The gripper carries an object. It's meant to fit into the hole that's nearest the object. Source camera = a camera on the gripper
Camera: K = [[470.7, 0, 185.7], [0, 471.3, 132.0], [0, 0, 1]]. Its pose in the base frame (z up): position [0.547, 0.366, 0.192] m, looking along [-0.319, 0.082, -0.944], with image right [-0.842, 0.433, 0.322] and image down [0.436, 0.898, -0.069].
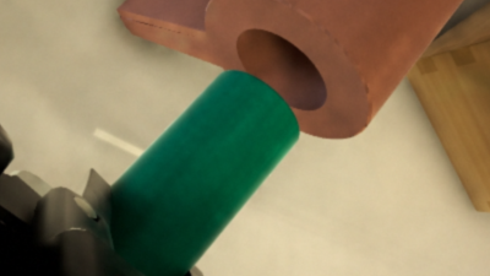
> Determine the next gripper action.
Swing the object's back end 3° away from the viewer, pivoting on its leading end. Shift the object 2.2 mm to the left and 3.8 mm away from the viewer. Then slide it straight in.
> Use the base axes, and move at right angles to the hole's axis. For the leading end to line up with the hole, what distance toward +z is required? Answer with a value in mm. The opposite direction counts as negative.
-4.3
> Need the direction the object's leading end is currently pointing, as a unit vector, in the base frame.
[-0.95, -0.30, -0.05]
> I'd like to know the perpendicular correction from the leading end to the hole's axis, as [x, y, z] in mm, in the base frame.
[0.4, -1.0, -4.3]
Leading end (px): (257, 108)
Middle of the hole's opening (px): (279, 71)
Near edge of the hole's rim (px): (298, 48)
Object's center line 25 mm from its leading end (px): (199, 172)
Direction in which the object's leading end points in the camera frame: [0.65, -0.68, 0.33]
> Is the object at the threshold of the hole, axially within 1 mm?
No
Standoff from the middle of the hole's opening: 14.9 mm
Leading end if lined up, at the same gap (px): (248, 107)
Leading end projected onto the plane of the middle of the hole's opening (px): (289, 71)
